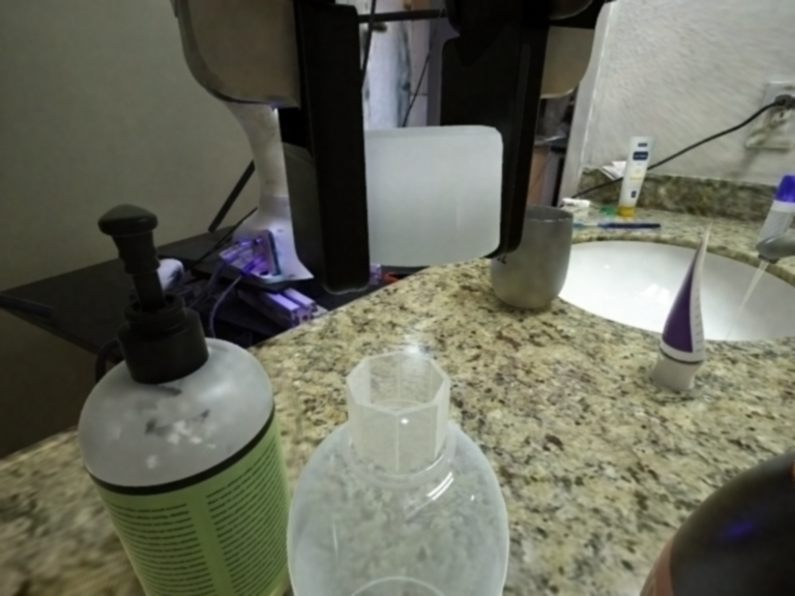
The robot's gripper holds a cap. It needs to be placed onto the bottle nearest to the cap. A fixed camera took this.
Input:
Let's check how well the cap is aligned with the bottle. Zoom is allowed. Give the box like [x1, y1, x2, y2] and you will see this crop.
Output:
[150, 40, 600, 490]
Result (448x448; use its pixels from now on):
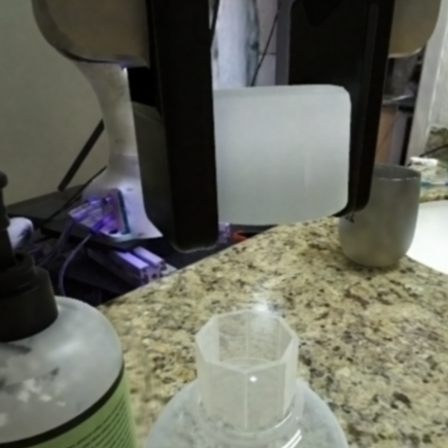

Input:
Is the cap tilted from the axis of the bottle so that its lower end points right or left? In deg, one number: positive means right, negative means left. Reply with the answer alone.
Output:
2

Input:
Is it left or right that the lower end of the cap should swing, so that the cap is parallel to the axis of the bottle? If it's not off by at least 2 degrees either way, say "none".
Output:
Left

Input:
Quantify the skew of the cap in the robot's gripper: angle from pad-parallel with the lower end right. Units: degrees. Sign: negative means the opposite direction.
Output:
0

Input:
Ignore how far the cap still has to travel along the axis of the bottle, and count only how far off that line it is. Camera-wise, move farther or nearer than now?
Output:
Farther

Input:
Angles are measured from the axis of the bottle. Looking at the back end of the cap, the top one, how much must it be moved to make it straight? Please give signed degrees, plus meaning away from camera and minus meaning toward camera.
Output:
-4°

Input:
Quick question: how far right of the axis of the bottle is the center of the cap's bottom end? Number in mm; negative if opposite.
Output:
3.5

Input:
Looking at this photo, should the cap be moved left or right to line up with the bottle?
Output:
It should be moved left.

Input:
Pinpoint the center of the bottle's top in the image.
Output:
[247, 337]

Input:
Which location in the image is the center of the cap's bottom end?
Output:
[266, 202]

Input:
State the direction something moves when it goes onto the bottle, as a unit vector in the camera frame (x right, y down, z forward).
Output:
[0.00, 0.90, 0.43]

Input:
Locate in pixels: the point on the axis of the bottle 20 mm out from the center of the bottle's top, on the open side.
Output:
[247, 257]

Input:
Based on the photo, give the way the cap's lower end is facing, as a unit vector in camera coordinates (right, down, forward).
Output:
[0.04, 0.93, 0.37]

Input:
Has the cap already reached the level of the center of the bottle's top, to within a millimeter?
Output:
No

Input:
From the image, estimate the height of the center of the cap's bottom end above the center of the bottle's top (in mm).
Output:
32.7 mm

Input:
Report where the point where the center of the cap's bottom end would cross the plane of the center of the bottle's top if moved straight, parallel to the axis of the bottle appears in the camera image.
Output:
[262, 345]

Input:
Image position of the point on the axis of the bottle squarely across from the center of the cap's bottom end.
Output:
[247, 197]
